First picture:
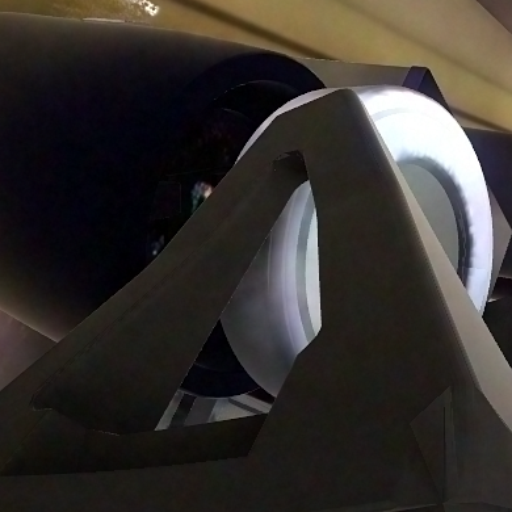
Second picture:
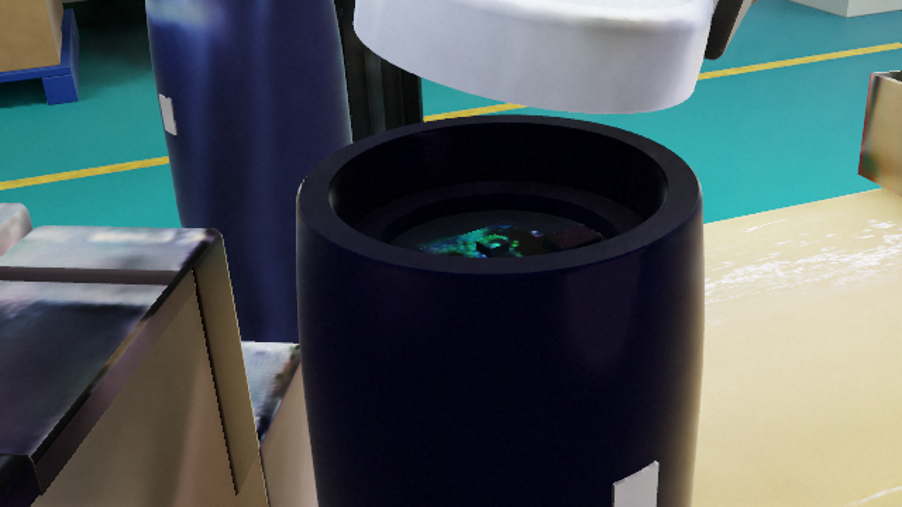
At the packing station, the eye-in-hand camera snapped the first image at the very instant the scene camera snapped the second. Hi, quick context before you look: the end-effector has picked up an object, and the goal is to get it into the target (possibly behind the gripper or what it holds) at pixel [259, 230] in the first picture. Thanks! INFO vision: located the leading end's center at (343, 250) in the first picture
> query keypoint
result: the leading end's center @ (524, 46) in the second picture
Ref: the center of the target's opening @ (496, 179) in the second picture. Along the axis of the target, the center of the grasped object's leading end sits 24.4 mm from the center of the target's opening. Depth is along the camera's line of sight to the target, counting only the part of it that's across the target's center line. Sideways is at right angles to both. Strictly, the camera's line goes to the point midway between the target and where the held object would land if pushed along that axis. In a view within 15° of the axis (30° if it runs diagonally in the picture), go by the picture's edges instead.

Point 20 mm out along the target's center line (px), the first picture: (338, 250)
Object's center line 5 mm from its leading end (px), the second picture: (530, 18)
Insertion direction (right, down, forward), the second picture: [0.04, 0.89, 0.46]
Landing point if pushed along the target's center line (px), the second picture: (525, 175)
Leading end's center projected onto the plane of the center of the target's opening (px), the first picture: (242, 225)
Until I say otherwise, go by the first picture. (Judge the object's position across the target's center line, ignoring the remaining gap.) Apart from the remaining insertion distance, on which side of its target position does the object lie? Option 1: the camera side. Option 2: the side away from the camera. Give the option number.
1
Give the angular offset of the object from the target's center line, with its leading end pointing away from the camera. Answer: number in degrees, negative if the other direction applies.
10.8
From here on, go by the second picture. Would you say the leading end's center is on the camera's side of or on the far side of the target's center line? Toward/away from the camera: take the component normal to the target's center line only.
Far side
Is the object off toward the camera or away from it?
away
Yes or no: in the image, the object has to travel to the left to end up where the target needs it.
Yes
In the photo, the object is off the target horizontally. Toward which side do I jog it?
The left side
